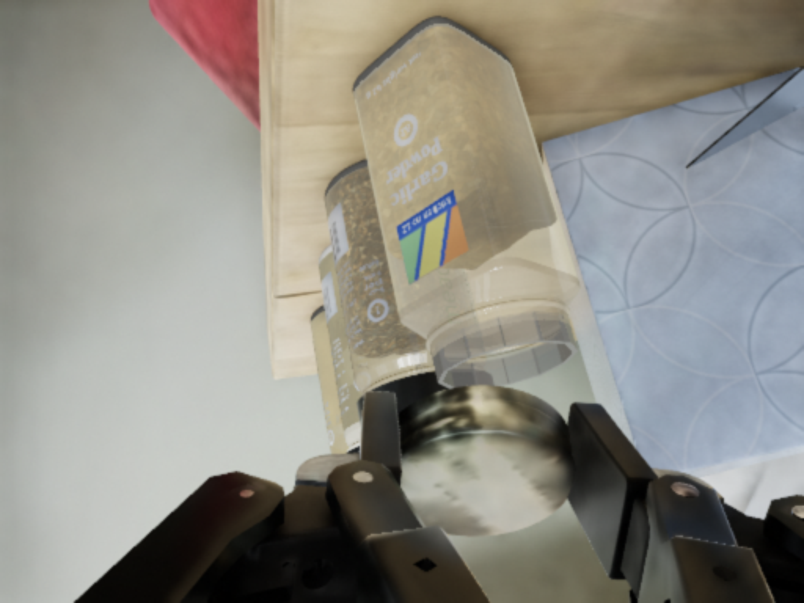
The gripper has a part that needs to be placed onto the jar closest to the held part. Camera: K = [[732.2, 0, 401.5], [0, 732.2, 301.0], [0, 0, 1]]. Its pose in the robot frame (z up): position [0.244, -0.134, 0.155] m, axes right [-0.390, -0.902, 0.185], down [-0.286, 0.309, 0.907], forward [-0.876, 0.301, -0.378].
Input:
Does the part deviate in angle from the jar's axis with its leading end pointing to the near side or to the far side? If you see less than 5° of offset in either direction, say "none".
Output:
Far side

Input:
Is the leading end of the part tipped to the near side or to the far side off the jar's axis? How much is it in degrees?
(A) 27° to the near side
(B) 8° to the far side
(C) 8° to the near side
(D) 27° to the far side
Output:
D

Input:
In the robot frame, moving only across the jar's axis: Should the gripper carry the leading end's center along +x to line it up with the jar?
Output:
No

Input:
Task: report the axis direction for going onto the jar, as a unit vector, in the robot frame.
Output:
[0.00, 0.00, -1.00]

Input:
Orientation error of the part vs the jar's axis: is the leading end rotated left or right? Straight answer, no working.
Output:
Right

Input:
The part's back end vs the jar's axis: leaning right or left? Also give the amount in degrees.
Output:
5° left

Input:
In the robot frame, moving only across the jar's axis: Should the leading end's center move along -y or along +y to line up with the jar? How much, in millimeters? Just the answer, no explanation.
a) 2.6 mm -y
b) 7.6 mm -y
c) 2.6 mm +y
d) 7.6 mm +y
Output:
b

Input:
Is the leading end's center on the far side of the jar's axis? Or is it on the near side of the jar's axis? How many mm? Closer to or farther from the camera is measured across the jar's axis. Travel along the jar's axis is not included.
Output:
18.8 mm to the near side

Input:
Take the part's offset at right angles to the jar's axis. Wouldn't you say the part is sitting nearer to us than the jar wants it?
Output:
Yes

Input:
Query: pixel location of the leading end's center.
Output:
(475, 446)

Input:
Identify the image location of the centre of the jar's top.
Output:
(506, 367)

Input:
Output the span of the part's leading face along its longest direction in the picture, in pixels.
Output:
187

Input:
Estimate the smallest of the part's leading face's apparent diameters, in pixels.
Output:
113

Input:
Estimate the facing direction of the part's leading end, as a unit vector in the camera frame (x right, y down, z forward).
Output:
[-0.01, -0.67, 0.74]

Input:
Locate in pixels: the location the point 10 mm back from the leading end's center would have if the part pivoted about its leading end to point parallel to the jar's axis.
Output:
(485, 489)

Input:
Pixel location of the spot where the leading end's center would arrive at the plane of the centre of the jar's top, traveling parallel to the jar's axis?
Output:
(455, 358)
